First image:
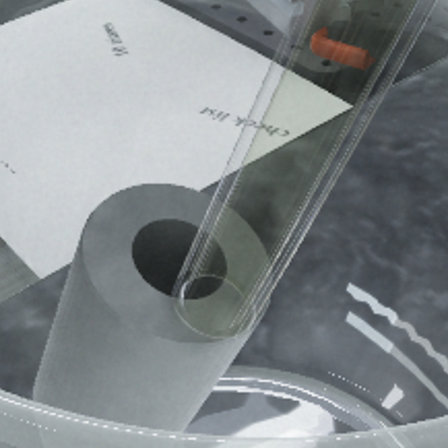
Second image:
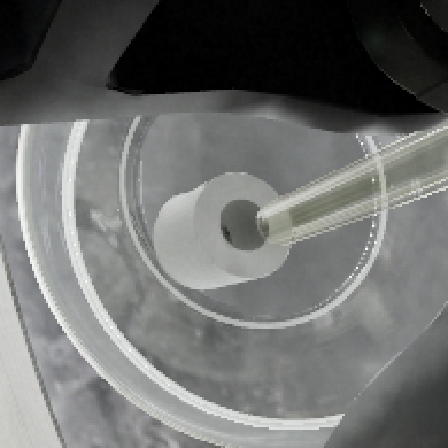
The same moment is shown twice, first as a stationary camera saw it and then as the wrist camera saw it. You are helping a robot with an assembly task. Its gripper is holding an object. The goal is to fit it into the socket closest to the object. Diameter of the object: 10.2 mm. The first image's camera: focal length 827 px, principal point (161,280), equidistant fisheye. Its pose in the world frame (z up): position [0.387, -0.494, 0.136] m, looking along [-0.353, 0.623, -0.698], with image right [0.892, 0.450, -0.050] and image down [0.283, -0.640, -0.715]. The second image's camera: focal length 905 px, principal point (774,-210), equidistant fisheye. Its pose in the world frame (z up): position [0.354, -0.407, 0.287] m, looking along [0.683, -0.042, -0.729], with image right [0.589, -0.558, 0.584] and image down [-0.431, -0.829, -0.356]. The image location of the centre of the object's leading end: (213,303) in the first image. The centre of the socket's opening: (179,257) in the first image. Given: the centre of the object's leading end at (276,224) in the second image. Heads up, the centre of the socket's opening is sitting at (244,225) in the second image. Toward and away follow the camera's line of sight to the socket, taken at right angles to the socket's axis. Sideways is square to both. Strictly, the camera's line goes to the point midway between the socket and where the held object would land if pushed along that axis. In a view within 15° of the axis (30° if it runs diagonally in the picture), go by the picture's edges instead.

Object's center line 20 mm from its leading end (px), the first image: (273,187)
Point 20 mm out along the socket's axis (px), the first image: (234,144)
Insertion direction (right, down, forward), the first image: [-0.27, 0.57, 0.78]
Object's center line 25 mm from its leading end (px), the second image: (314,208)
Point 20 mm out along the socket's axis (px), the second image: (274,213)
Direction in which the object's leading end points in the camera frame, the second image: [-0.73, 0.49, 0.47]
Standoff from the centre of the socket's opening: 0.0012 m
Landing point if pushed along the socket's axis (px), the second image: (275,224)
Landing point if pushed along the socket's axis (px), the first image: (210,309)

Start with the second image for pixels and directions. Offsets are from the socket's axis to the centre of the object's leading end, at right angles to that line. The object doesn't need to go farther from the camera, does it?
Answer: No, it doesn't.

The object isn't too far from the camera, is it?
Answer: Yes, it is.

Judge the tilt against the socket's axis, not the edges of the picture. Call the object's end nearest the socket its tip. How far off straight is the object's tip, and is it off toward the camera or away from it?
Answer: 2.2°, away from the camera

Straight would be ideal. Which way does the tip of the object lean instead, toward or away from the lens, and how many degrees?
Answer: Away from the lens, 2.2°

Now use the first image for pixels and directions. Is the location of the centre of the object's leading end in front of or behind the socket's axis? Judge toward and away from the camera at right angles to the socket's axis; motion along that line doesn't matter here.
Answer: In front

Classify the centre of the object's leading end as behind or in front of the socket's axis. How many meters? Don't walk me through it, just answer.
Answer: 0.0048 m in front
